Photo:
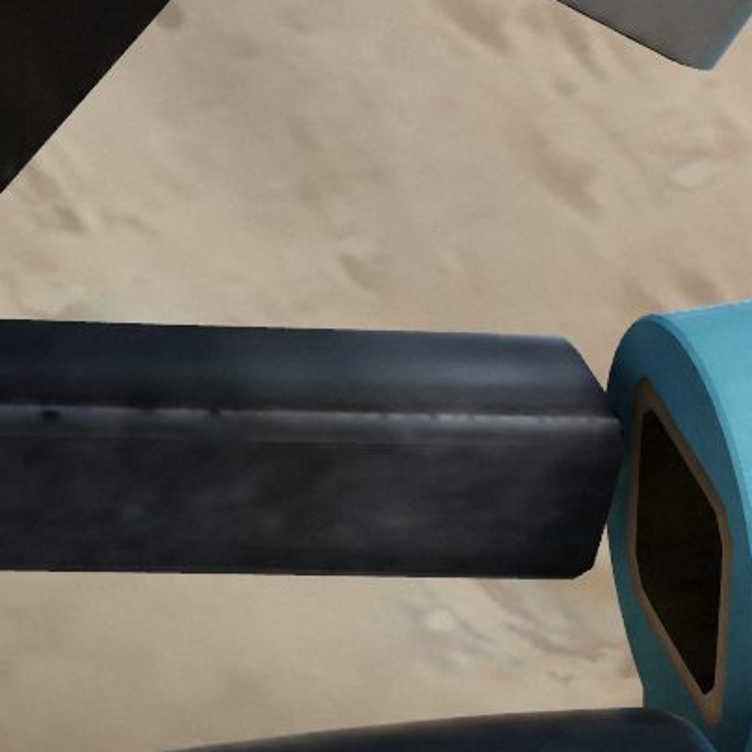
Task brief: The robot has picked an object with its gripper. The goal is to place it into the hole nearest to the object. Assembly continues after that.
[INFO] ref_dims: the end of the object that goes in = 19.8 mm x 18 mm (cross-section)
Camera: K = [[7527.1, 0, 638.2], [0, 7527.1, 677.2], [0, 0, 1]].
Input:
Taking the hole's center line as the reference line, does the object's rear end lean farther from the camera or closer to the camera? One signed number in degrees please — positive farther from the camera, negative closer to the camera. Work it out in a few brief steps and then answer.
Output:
If it were straight, the object would be seen about 73° from end-on
It's seen about 67° from end-on
Its rear end leans 73 - 67 = 6° closer to the camera, so its leading end points farther from the camera
Final answer: -6

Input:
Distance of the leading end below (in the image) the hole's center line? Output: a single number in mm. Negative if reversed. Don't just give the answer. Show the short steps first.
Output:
Leading end at (581, 457), hole at (678, 551)
Gap along the axis ≈ 4.9 mm
Pushed straight in, it lands at (630, 449)
Its miss has a component of 107.9 px up in the image
Scale that way ≈ 10.62 px/mm
Offset = 107.9 / 10.62 = 10.2 mm
Final answer: -10.2

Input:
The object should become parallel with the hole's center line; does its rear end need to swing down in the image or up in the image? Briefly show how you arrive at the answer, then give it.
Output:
Leading end at (581, 457)
50 mm back along its center line: (82, 448)
If it were straight, that would be at (70, 536)
The difference has a component of 84.4 px up in the image
At about 10.83 px/mm, that's 84.4 / 10.83 = 7.8 mm
Its rear end leans asin(7.8 / 50) = 9° that way, so its leading end points down in the image
Final answer: down

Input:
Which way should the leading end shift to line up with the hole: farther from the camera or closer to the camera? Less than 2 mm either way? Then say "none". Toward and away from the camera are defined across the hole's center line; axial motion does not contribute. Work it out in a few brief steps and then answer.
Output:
Leading end at (581, 457), hole at (678, 551)
Gap along the axis ≈ 4.9 mm
Pushed straight in, it lands at (630, 449)
Its miss has a component of 31.6 px farther from the camera
Scale that way ≈ 3.15 px/mm
Offset = 31.6 / 3.15 = 10.0 mm
Final answer: closer

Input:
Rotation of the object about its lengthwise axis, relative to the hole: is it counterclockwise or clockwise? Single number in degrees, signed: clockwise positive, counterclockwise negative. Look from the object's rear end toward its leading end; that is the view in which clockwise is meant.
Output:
-1
